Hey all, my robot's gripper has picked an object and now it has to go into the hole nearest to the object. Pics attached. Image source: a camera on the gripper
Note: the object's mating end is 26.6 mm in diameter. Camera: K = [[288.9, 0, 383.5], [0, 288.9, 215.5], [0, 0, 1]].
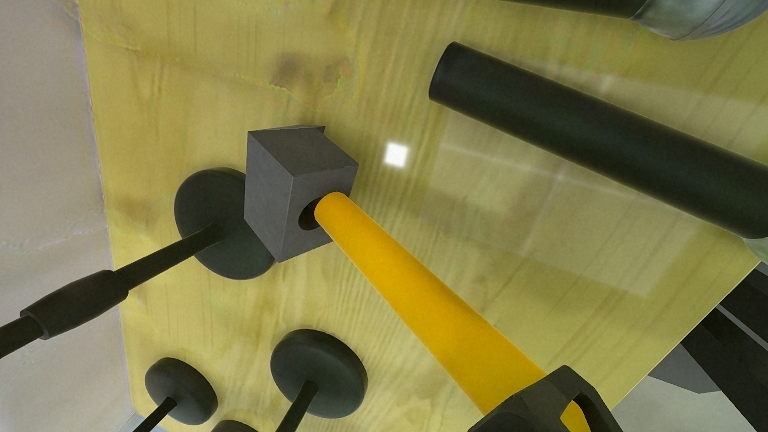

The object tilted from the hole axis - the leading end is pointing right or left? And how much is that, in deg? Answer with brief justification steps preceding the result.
Leading end at (328, 205)
50 mm back along its center line: (379, 257)
If it were straight, that would be at (380, 257)
The difference has a component of 1.1 px left
At about 1.76 px/mm, that's 1.1 / 1.76 = 0.6 mm
Its tail end leans asin(0.6 / 50) = 1° that way, so its leading end points right
Answer: right, 1 degree
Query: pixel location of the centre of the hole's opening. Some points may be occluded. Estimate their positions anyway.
(317, 213)
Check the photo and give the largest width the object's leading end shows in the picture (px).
37 px
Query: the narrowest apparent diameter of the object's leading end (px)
21 px
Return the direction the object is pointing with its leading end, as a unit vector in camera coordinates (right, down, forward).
[-0.67, -0.61, 0.43]
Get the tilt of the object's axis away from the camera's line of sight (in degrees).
55 degrees
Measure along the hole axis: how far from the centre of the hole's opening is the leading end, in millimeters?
0.8 mm
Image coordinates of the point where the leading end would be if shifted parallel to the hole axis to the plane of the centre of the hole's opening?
(328, 205)
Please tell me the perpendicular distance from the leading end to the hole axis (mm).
8.9 mm
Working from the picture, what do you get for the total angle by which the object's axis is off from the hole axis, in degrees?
1 degree
